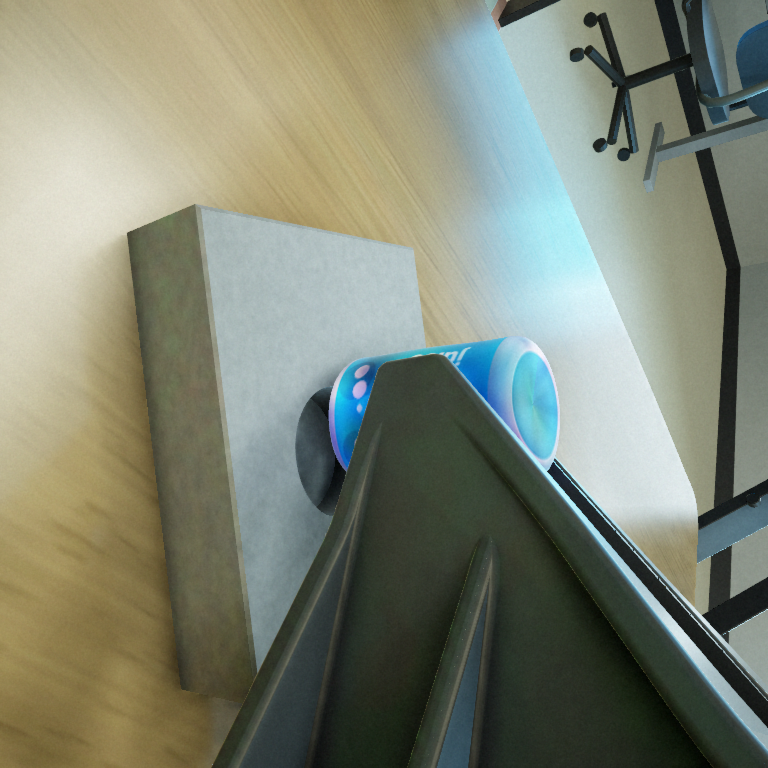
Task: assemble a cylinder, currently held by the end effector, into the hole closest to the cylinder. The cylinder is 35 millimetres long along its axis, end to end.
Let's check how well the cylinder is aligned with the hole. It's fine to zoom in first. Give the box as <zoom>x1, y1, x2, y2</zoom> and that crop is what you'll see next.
<zoom>170, 220, 530, 580</zoom>
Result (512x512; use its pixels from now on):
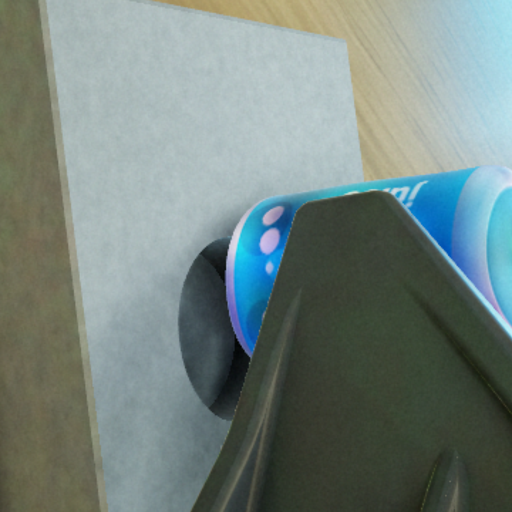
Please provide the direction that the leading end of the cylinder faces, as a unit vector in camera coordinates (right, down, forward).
[-0.80, 0.10, 0.59]
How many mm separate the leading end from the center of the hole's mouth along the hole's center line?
3 mm
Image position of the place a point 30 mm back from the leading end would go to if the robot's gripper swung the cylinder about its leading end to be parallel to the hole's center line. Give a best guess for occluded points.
x=482, y=263
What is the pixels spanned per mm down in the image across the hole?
7.9
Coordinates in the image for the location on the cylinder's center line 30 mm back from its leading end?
x=482, y=268
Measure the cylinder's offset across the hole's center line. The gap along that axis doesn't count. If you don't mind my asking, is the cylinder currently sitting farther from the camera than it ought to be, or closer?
farther
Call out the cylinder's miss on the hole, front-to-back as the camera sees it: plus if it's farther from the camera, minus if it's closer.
+2 mm
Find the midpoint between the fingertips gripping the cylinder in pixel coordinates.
x=397, y=237
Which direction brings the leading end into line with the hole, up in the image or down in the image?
down
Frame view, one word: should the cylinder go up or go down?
down
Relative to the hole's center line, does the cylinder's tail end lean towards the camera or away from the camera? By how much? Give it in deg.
0 degrees
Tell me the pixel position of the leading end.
x=268, y=286
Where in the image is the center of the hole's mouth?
x=240, y=328
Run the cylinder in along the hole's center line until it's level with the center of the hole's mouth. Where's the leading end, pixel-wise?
x=248, y=288
